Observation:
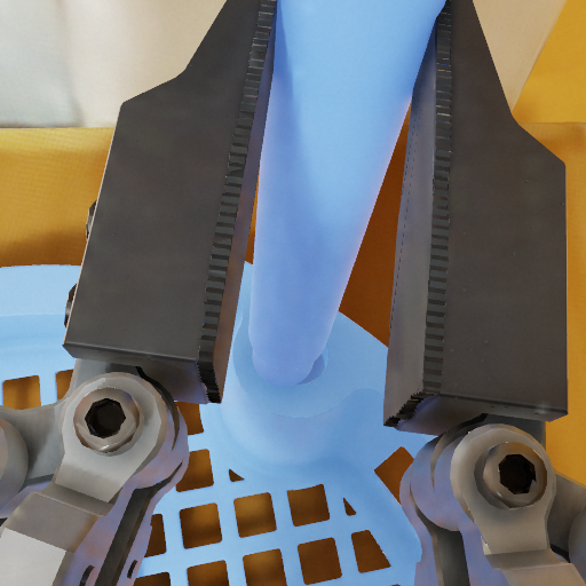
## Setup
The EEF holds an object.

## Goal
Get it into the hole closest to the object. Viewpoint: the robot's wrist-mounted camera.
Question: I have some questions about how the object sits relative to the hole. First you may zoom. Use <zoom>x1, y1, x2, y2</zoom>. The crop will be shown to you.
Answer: <zoom>190, 190, 410, 410</zoom>
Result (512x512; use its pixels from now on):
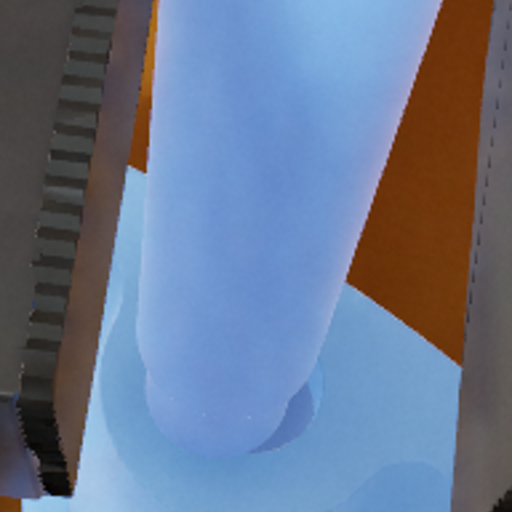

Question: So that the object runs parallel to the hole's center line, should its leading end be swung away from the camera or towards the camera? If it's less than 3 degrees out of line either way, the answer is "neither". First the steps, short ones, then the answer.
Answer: If it were straight, the object would be seen about 17° from end-on
It's seen about 21° from end-on
Its back end leans 21 - 17 = 4° away from the camera, so its leading end points towards the camera
Answer: Away

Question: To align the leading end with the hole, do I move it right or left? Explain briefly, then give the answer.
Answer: Leading end at (216, 392), hole at (251, 381)
Gap along the axis ≈ 3.6 mm
Pushed straight in, it lands at (215, 400)
Its miss has a component of 31.8 px left
Scale that way ≈ 7.79 px/mm
Offset = 31.8 / 7.79 = 4.1 mm
Answer: Right

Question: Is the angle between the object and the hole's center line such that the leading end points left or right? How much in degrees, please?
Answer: 1 degree left

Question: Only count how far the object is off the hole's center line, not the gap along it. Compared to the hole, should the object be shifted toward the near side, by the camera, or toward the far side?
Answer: Toward the far side, 3.5 mm.

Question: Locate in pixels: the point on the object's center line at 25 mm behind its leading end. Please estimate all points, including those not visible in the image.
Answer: (232, 315)

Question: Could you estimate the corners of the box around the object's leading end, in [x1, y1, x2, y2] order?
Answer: [145, 326, 286, 460]

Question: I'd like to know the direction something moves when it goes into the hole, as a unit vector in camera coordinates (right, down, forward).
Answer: [-0.06, 0.38, 0.92]
